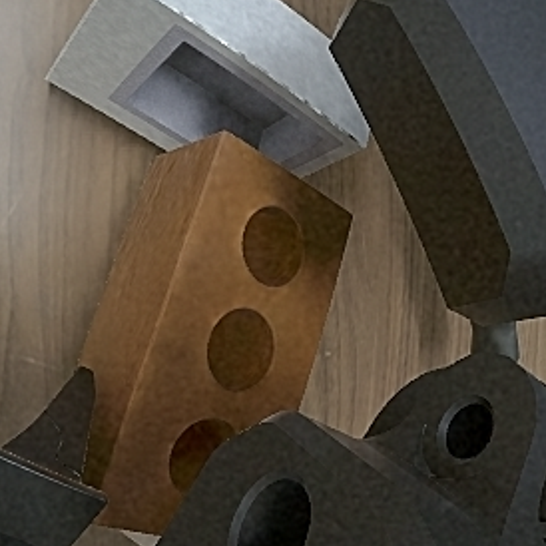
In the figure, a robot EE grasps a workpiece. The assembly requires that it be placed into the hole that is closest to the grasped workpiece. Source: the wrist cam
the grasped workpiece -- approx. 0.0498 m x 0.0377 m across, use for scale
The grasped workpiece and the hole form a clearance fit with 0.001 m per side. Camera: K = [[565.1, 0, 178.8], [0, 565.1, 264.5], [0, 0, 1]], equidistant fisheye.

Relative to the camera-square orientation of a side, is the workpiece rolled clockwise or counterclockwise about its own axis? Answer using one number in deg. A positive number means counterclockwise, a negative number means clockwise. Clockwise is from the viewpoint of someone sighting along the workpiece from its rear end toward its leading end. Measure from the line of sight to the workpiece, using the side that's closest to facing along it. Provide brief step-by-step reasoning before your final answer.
Across its leading end, its midline runs from (185,143) to (310,219)
Square to the camera, that would run from (172,159) to (332,210)
So it's rolled about 33° clockwise
=> -33
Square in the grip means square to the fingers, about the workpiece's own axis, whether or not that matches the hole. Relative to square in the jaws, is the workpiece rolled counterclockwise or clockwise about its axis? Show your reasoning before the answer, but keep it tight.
Across its leading end, its midline runs from (185,143) to (310,219)
Square in the fingers, that would run from (178,147) to (319,218)
So it's rolled about 10° clockwise
=> clockwise
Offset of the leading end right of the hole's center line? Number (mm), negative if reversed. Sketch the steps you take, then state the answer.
Leading end at (252,184), hole at (221,118)
Gap along the axis ≈ 19.5 mm
Pushed straight in, it lands at (268,133)
Its miss has a component of 49.9 px right
Scale that way ≈ 3.23 px/mm
Offset = 49.9 / 3.23 = 15.4 mm
=> 15.4
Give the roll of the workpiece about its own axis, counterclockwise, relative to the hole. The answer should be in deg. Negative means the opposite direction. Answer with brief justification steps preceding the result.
Across its leading end, its midline runs from (185,143) to (310,219)
Matched to the hole, that would run from (181,145) to (315,219)
So it's rolled about 5° clockwise
=> -5
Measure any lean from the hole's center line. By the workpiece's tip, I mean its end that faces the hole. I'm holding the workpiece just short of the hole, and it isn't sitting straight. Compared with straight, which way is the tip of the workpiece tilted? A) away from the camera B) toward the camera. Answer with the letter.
B
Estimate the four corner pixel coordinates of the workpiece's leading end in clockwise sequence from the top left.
(152,156), (224,128), (354,214), (272,224)
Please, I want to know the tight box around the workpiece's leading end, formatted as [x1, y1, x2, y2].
[152, 128, 354, 224]
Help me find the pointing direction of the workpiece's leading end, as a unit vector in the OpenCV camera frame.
[0.32, -0.92, 0.21]
